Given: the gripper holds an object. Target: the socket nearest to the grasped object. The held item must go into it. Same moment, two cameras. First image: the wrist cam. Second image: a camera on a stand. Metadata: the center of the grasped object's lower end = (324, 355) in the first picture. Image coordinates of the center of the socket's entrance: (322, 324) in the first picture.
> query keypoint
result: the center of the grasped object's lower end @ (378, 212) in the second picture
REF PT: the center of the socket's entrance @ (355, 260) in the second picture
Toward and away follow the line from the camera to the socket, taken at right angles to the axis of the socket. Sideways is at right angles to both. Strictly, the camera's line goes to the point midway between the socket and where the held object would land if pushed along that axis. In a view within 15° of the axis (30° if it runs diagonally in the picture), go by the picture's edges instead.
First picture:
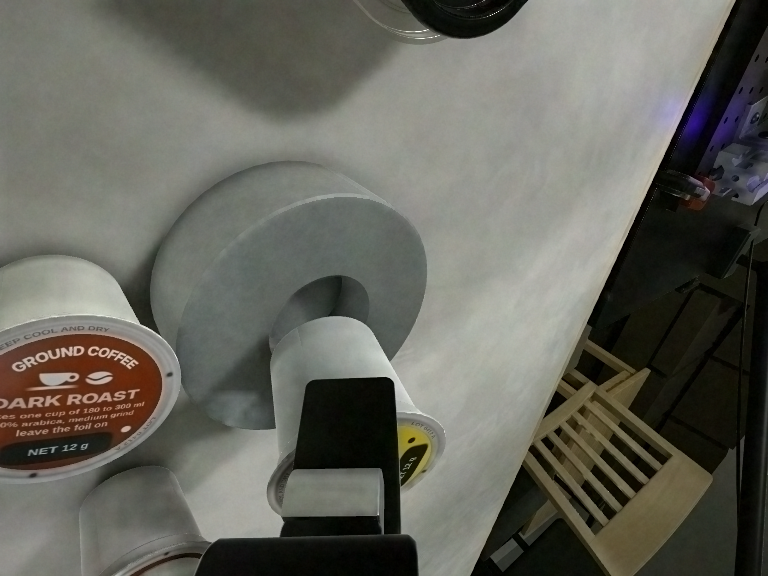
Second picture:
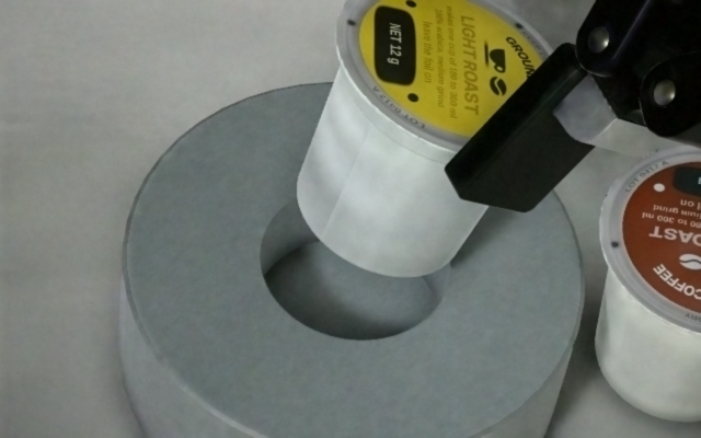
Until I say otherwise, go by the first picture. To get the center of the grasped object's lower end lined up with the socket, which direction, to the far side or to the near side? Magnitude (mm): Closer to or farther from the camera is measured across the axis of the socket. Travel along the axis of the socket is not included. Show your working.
The first picture: leading end at (324, 355), socket at (322, 324)
The second picture: leading end at (378, 212), socket at (355, 260)
Let g be the gap along the axis, d the offset away from the first picture's camera, and s the offset to the right in the first picture
s ≈ -6.4 mm
In the first picture it looks 8.3 mm out along the axis: 0.73 g + 0.68 d + 0.02 s = 8.3
In the second picture it looks 3.0 mm across the axis (right is positive): -0.76 d - 0.65 s = 3.0
Solving: g = 10.1 mm, d = 1.5 mm
Answer: 1.5 mm to the near side
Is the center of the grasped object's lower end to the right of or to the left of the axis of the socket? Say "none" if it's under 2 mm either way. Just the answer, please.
Left
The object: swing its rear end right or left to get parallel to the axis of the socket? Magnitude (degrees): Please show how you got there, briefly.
Leading end at (324, 355)
10 mm back along its center line: (331, 376)
If it were straight, that would be at (338, 372)
The difference has a component of 8.3 px left
At about 3.09 px/mm, that's 8.3 / 3.09 = 2.7 mm
Its rear end leans asin(2.7 / 10) = 16° that way, so its leading end points right
Answer: 16° right
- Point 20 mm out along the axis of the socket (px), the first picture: (351, 357)
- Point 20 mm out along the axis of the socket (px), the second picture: (365, 204)
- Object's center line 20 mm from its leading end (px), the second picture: (411, 148)
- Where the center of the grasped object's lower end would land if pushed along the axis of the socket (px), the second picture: (373, 240)
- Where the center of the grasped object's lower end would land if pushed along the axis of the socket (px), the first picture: (310, 338)
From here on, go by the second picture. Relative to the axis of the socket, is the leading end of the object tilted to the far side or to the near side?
Near side
